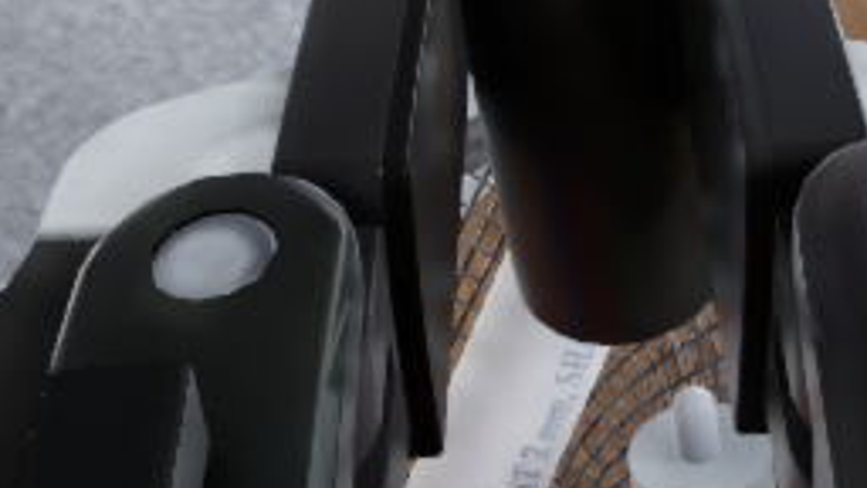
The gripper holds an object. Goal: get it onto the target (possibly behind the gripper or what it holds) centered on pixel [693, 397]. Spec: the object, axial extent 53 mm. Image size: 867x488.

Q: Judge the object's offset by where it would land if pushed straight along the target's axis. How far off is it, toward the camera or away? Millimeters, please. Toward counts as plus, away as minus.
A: +1.2 mm

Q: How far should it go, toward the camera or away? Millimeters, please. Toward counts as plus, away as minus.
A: -1.2 mm

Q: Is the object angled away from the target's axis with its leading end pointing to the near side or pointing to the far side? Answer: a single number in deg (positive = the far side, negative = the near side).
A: -5

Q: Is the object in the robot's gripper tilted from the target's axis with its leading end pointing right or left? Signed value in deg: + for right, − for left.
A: 5

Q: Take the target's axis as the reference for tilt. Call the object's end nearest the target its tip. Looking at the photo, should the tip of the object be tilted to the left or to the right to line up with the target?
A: To the left.

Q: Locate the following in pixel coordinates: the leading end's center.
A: (622, 258)

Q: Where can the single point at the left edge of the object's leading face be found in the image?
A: (515, 270)

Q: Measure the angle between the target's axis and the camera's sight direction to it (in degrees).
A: 32°

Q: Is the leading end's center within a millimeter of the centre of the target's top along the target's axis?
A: no
